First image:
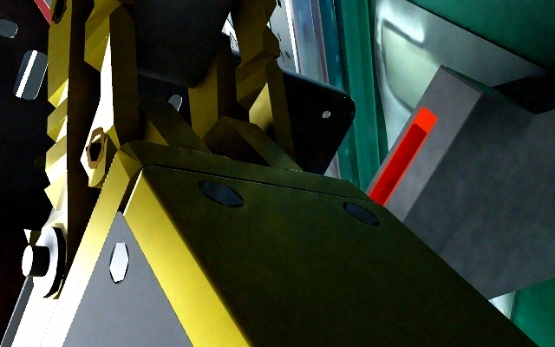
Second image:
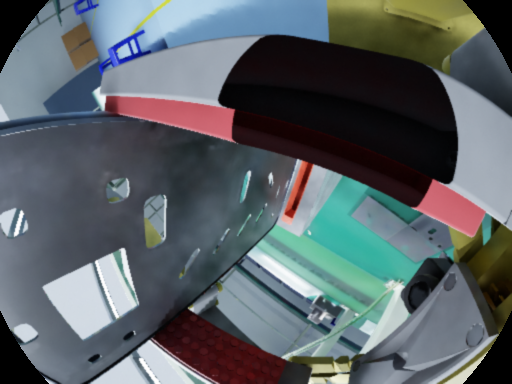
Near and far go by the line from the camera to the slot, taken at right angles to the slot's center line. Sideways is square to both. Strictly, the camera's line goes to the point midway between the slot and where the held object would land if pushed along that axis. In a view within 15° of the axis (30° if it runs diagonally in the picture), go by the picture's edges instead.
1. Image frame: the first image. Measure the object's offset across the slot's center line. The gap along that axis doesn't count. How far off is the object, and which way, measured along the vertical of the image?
3.9 mm toward the top

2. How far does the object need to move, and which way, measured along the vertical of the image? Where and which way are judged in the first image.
3.9 mm toward the bottom

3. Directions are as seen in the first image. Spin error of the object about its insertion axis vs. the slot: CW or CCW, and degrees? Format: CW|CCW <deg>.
CCW 2

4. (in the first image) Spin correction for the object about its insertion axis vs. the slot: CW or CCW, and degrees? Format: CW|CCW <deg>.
CW 2

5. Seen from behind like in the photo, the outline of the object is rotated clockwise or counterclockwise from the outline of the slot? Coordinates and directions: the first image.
counterclockwise

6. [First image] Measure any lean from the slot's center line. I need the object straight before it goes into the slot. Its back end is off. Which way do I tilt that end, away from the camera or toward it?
Away from the camera.

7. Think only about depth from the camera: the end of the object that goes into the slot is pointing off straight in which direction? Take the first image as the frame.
Away from the camera

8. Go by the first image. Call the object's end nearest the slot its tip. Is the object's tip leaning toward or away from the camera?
It's leaning away from the camera.

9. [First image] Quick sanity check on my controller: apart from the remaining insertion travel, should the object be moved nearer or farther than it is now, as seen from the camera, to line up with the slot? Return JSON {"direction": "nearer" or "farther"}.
{"direction": "nearer"}

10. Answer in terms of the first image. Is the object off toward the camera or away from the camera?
away from the camera

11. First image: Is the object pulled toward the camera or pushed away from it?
pushed
